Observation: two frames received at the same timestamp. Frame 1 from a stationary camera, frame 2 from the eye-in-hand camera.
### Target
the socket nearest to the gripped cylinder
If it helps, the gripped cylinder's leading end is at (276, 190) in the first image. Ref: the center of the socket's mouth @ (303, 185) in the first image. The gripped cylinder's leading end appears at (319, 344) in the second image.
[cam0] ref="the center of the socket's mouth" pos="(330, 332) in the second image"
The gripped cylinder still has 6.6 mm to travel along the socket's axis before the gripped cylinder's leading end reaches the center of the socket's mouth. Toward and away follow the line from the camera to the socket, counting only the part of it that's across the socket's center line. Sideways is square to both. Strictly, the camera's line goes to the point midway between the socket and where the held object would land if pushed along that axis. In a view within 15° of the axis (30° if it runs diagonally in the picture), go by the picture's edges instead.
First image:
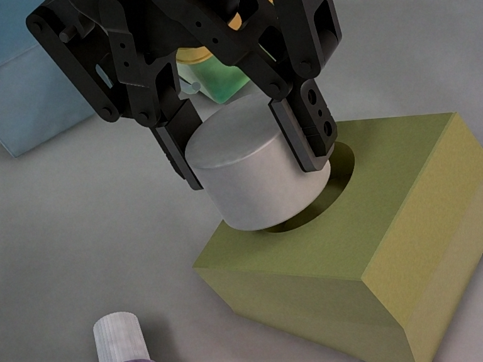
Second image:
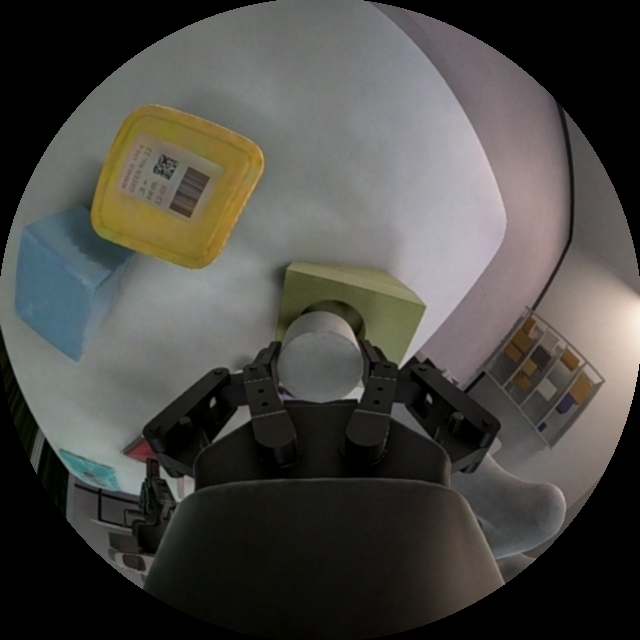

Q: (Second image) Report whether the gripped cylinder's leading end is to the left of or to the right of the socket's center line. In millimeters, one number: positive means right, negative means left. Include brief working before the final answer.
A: Leading end at (319, 344), socket at (330, 332)
Gap along the axis ≈ 6.6 mm
Pushed straight in, it lands at (320, 340)
Its miss has a component of 8.9 px left
Scale that way ≈ 1.28 px/mm
Offset = 8.9 / 1.28 = 7.0 mm
So: -7.0

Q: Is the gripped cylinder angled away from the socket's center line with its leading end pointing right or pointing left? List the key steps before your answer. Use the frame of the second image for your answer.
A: Leading end at (319, 344)
30 mm back along its center line: (320, 365)
If it were straight, that would be at (315, 369)
The difference has a component of 4.4 px right
At about 1.55 px/mm, that's 4.4 / 1.55 = 2.8 mm
Its rear end leans asin(2.8 / 30) = 5° that way, so its leading end points left
So: Left

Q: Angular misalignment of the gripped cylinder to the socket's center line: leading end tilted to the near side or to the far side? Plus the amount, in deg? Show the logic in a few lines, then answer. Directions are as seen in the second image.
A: Leading end at (319, 344)
30 mm back along its center line: (320, 365)
If it were straight, that would be at (315, 369)
The difference has a component of 4.5 px to the near side
At about 1.2 px/mm, that's 4.5 / 1.2 = 3.8 mm
Its rear end leans asin(3.8 / 30) = 7° that way, so its leading end points to the far side
So: Far side, 7°

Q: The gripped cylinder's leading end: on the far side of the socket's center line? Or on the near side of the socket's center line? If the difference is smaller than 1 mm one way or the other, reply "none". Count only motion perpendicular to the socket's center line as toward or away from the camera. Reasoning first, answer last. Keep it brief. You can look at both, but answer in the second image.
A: The second image: leading end at (319, 344), socket at (330, 332)
The first image: leading end at (276, 190), socket at (303, 185)
Let g be the gap along the axis, d the offset away from the second image's camera, and s the offset to the right in the second image
s ≈ -6.9 mm
In the second image it looks 9.9 mm out along the axis: 0.49 g + 0.87 d + 0.04 s = 9.9
In the first image it looks 5.9 mm out along the axis: 0.86 g - 0.32 d - 0.4 s = 5.9
Solving: g = 6.6 mm, d = 8.0 mm
So: Far side
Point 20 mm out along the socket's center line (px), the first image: (278, 156)
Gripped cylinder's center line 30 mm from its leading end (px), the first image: (246, 139)
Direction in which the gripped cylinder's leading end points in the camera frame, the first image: [0.46, 0.75, 0.48]
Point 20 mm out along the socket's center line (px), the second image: (328, 346)
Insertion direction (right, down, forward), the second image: [0.09, -0.44, 0.89]
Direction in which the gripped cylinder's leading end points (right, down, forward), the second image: [-0.02, -0.33, 0.94]
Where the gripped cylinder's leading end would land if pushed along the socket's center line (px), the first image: (284, 200)
